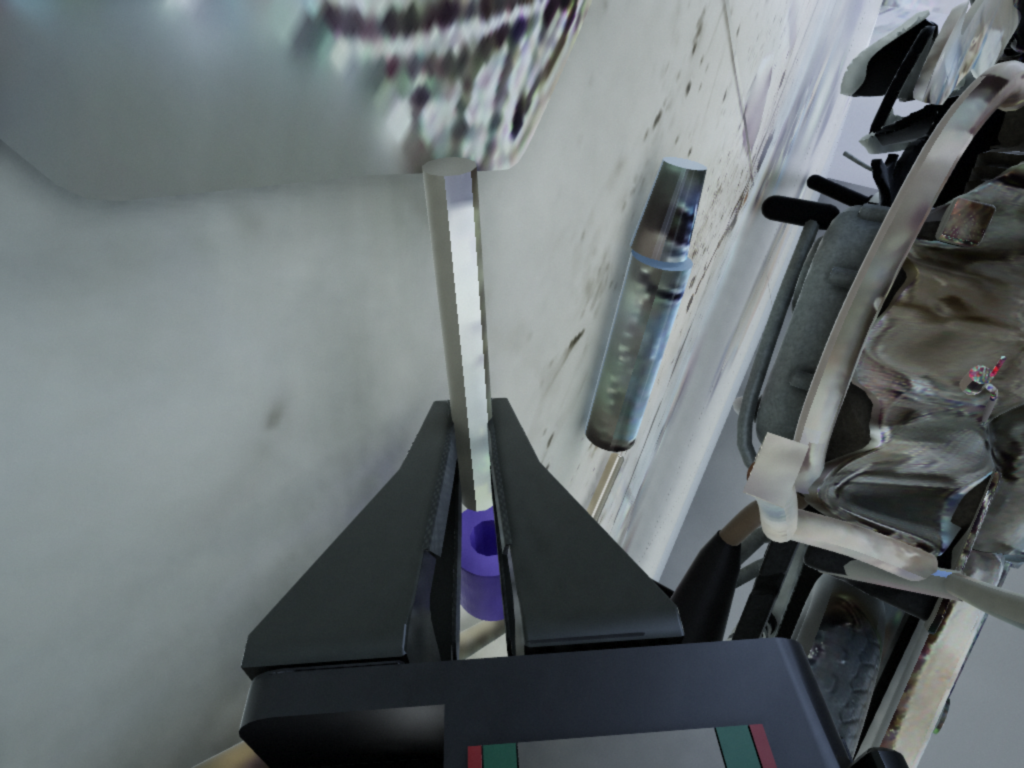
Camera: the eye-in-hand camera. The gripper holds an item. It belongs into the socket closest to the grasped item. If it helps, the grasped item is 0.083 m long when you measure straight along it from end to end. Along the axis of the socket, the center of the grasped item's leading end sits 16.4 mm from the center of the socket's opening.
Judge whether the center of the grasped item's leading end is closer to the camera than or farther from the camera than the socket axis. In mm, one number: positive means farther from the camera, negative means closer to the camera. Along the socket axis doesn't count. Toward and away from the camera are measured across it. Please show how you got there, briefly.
Leading end at (479, 497), socket at (489, 537)
Gap along the axis ≈ 16.4 mm
Pushed straight in, it lands at (481, 530)
Its miss has a component of 8.2 px farther from the camera
Scale that way ≈ 3.29 px/mm
Offset = 8.2 / 3.29 = 2.5 mm
Answer: 2.5
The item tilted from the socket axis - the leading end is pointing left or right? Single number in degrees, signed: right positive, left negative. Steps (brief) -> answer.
Leading end at (479, 497)
50 mm back along its center line: (464, 333)
If it were straight, that would be at (467, 354)
The difference has a component of 2.2 px left
At about 5.08 px/mm, that's 2.2 / 5.08 = 0.4 mm
Its rear end leans asin(0.4 / 50) = 0° that way
Answer: 0
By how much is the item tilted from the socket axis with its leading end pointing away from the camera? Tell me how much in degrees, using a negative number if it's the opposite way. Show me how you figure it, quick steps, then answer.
Leading end at (479, 497)
50 mm back along its center line: (464, 333)
If it were straight, that would be at (467, 354)
The difference has a component of 23.0 px farther from the camera
At about 3.43 px/mm, that's 23.0 / 3.43 = 6.7 mm
Its rear end leans asin(6.7 / 50) = 8° that way, so its leading end points closer to the camera
Answer: -8
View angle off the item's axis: 41 deg
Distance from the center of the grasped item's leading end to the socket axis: 3.2 mm
